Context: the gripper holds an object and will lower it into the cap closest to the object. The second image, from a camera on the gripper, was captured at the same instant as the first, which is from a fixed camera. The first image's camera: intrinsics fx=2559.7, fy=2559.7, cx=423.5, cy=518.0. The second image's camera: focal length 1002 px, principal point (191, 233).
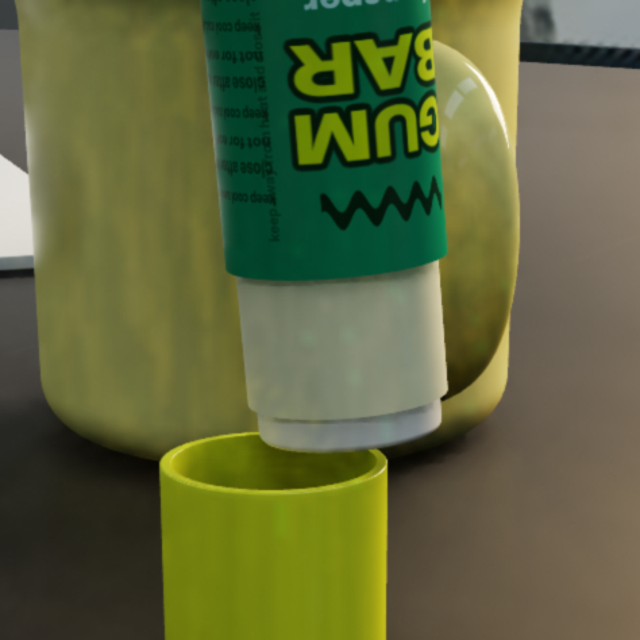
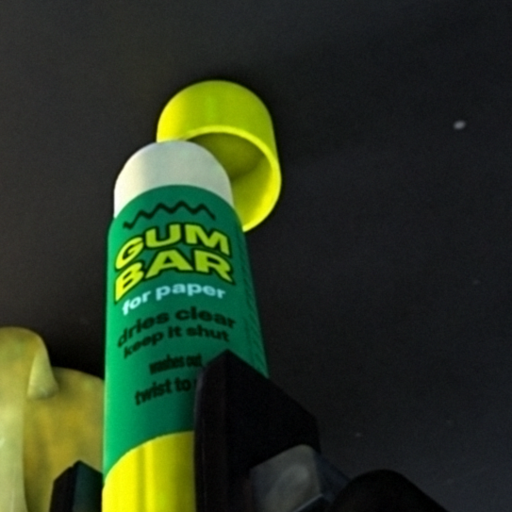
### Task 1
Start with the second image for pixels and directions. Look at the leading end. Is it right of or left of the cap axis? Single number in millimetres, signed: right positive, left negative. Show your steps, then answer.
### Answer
Leading end at (172, 183), cap at (217, 183)
Gap along the axis ≈ 3.2 mm
Pushed straight in, it lands at (172, 177)
Its miss has a component of 44.6 px left
Scale that way ≈ 4.15 px/mm
Offset = 44.6 / 4.15 = 10.7 mm
=> -10.7
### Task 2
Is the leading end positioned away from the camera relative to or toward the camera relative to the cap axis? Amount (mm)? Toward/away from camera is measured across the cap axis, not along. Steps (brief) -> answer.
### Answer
The second image: leading end at (172, 183), cap at (217, 183)
The first image: leading end at (350, 431), cap at (273, 461)
Let g be the gap along the axis, d the offset away from the second image's camera, and s the offset to the right in the second image
s ≈ -10.7 mm
In the second image it looks -0.4 mm out along the axis: 0.48 g + 0.87 d + 0.04 s = -0.4
In the first image it looks 3.9 mm out along the axis: 0.96 g + 0.25 d - 0.11 s = 3.9
Solving: g = 3.3 mm, d = -1.8 mm
=> Toward, 1.8 mm
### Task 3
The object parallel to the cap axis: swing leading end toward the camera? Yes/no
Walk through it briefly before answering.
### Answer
Leading end at (172, 183)
50 mm back along its center line: (182, 319)
If it were straight, that would be at (167, 307)
The difference has a component of 12.5 px away from the camera
At about 4.12 px/mm, that's 12.5 / 4.12 = 3.0 mm
Its tail end leans asin(3.0 / 50) = 3° that way, so its leading end points toward the camera
=> No
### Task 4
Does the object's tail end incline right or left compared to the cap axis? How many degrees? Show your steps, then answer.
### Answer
Leading end at (172, 183)
50 mm back along its center line: (182, 319)
If it were straight, that would be at (167, 307)
The difference has a component of 14.9 px right
At about 5.1 px/mm, that's 14.9 / 5.1 = 2.9 mm
Its tail end leans asin(2.9 / 50) = 3° that way, so its leading end points left
=> Right, 3°
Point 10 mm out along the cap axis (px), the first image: (273, 388)
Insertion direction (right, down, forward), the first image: [-0.01, 0.96, 0.29]
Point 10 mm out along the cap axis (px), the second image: (217, 204)
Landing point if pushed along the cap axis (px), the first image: (351, 454)
